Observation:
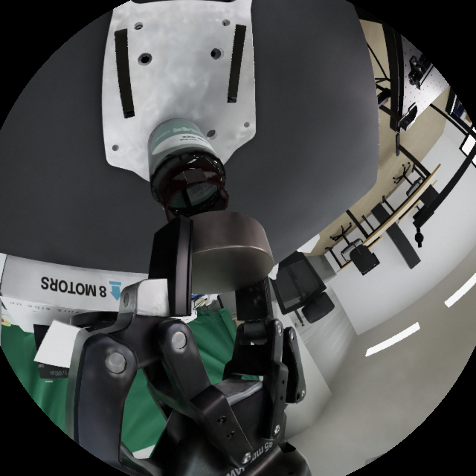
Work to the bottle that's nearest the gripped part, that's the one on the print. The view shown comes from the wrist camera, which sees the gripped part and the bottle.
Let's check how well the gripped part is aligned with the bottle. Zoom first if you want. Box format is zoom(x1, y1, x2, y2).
zoom(70, 130, 300, 360)
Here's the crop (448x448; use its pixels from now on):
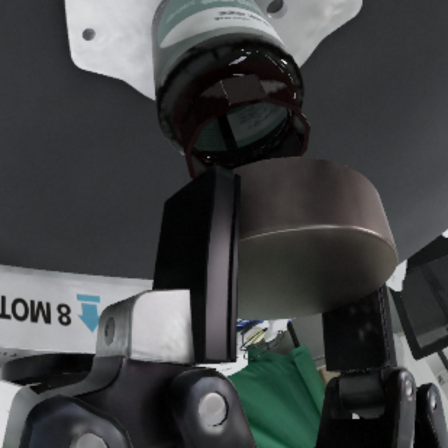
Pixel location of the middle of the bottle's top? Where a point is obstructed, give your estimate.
(249, 151)
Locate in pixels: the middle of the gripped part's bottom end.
(283, 226)
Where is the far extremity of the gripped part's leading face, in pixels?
(298, 266)
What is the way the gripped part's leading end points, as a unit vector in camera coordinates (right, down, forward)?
[-0.18, -0.81, 0.56]
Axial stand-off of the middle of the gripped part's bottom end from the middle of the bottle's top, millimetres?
41.1 mm
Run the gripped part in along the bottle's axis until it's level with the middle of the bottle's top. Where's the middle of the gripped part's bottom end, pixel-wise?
(244, 128)
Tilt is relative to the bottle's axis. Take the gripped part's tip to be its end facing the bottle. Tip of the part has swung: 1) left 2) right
2
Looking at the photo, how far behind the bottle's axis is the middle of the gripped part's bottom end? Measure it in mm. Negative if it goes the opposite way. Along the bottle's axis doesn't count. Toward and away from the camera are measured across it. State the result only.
-11.9
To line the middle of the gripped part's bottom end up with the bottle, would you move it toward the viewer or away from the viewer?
Away
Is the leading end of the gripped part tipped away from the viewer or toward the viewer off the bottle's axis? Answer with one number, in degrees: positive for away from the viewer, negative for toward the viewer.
4
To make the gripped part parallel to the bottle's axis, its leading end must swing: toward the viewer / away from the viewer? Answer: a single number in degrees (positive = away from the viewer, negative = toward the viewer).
-4
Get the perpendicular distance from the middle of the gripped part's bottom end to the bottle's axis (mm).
12.0 mm
